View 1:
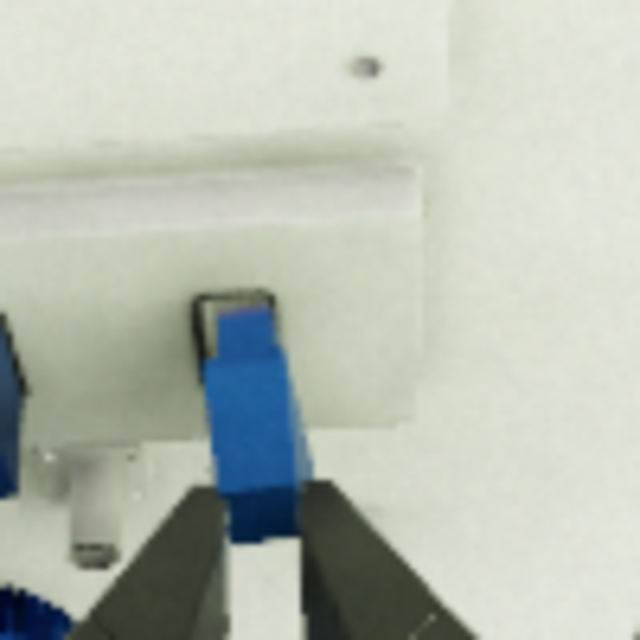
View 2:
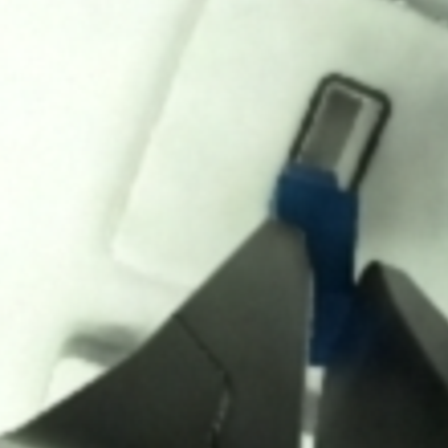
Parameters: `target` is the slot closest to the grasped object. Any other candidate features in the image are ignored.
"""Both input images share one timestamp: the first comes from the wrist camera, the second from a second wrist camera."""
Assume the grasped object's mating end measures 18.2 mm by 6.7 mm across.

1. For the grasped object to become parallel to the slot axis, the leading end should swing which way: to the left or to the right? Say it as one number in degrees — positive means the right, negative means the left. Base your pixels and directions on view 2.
-5
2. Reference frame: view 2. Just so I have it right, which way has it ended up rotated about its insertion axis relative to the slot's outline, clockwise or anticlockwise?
Anticlockwise
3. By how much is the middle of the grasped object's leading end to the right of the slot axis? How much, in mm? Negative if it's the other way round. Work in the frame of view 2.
-6.4
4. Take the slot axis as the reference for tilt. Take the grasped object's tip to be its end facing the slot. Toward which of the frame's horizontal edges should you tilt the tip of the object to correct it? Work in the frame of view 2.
Toward the bottom edge
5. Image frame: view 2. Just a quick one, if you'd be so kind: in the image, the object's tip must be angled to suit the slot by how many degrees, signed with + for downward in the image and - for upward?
+11°
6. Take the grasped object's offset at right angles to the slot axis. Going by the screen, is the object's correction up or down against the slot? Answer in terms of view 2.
The correction is up on the screen.
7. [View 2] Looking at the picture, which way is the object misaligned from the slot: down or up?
Down
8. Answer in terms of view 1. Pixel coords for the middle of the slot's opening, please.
(237, 343)
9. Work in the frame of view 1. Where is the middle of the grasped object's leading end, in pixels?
(257, 360)
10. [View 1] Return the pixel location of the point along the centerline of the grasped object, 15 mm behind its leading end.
(261, 447)
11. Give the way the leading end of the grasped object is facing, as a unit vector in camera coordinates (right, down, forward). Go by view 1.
[0.00, -0.54, 0.84]
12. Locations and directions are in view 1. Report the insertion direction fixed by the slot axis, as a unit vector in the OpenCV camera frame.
[-0.01, -0.71, 0.71]
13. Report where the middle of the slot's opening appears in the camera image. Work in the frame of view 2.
(329, 158)
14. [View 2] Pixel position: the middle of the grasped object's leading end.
(293, 228)
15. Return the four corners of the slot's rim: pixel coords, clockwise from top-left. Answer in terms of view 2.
(331, 85), (380, 105), (327, 229), (279, 211)
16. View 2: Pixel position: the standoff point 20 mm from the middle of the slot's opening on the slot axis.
(354, 183)
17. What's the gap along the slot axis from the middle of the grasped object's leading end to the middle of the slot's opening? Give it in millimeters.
9.6 mm
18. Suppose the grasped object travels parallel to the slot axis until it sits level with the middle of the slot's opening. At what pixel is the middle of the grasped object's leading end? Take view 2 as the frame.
(285, 213)
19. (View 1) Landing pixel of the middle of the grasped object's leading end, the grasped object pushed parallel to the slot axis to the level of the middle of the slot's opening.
(254, 299)
